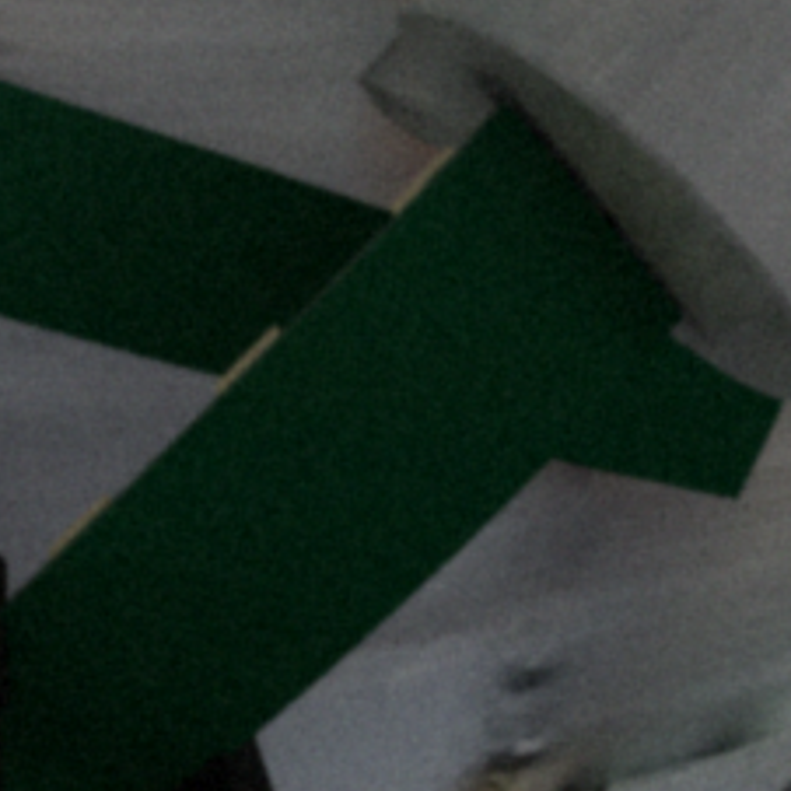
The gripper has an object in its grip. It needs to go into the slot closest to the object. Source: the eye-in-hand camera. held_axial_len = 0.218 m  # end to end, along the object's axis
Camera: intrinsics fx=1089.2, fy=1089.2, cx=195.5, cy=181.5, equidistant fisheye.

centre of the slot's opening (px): (598, 213)
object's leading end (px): (597, 211)
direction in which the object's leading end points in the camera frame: [0.69, -0.72, -0.04]
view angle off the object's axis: 79°
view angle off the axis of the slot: 78°

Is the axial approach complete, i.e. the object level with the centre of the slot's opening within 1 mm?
yes
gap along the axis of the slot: 0.4 mm
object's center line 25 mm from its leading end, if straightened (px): (412, 410)
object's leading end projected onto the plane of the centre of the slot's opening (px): (600, 208)

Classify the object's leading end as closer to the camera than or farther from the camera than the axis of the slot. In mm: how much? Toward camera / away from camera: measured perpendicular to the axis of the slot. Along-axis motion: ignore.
2.3 mm closer
